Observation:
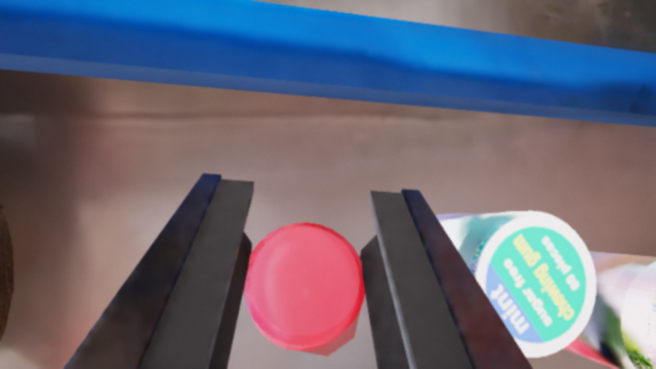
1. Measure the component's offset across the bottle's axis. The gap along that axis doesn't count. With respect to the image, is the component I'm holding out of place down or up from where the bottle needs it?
up
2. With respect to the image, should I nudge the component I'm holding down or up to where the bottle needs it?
down
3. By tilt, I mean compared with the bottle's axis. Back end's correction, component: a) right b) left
a
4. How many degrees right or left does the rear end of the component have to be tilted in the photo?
6° right.
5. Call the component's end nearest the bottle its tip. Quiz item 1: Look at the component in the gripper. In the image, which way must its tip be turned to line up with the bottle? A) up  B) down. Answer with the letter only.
A
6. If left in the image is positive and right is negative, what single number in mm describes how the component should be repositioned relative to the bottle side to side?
-6.8 mm
